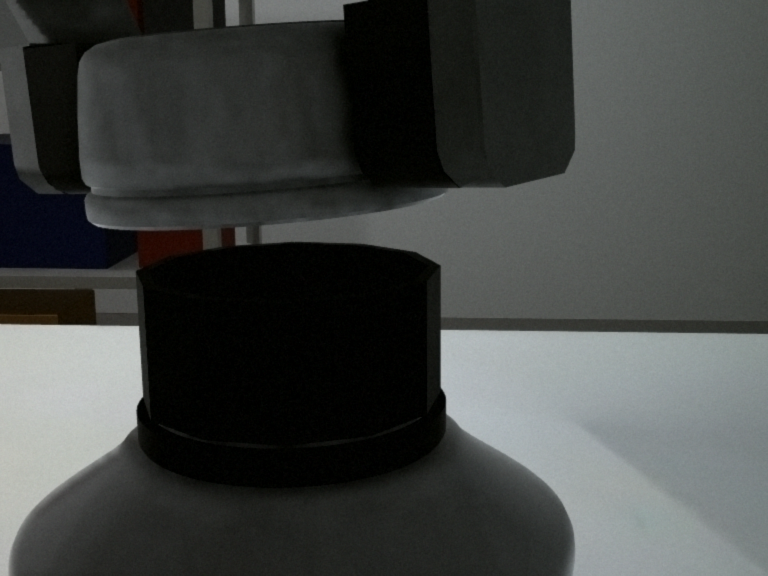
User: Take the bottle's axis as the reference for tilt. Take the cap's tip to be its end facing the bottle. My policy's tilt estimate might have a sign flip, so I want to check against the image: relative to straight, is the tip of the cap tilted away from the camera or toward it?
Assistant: The tip is tilted toward the camera.
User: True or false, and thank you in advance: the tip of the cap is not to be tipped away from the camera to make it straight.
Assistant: False
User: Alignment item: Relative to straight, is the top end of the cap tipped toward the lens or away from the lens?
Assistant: The top end is tipped 3° away from the lens.
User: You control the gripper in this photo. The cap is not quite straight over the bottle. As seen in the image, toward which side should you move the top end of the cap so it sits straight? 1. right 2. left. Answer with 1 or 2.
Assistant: 1
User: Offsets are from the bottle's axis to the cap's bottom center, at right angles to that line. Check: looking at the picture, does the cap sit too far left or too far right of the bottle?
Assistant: Too far left
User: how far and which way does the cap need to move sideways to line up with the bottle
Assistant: 1.8 mm right
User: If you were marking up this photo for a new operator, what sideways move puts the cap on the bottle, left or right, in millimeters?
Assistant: Right, 1.8 mm
